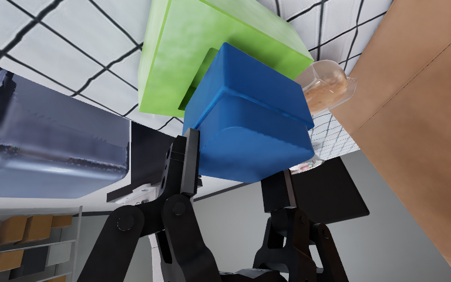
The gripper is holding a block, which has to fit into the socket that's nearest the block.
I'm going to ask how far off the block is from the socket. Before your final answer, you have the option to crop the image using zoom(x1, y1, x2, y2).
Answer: zoom(140, 0, 370, 230)
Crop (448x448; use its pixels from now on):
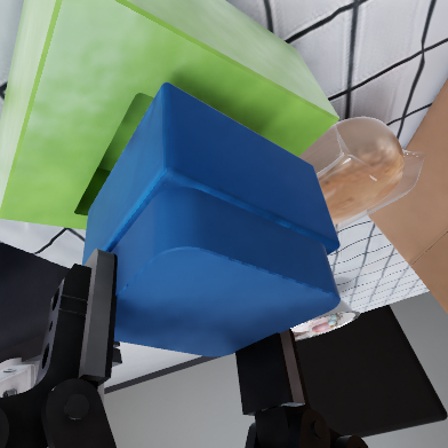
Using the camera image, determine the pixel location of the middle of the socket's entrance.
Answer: (169, 180)
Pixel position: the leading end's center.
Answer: (193, 189)
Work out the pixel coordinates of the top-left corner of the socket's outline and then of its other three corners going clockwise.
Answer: (137, 91), (272, 144), (187, 231), (73, 213)
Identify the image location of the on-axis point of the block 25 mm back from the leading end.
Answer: (198, 240)
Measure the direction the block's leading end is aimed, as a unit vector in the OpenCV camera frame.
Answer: [-0.02, -0.86, 0.51]
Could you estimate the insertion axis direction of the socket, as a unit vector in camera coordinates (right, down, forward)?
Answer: [-0.22, -0.88, 0.42]
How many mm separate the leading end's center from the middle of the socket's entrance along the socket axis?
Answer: 16.7 mm
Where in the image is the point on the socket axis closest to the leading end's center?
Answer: (178, 210)
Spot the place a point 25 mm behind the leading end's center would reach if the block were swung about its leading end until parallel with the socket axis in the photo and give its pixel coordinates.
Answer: (211, 243)
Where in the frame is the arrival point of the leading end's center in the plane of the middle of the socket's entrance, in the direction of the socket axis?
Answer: (183, 157)
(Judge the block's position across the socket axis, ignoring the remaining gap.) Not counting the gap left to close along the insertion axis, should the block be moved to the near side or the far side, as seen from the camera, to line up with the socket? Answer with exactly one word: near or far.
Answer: far
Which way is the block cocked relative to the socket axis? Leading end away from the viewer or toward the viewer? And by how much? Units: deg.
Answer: away, 8 deg
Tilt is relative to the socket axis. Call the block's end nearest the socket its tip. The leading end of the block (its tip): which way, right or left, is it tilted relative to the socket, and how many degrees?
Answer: Right, 10°
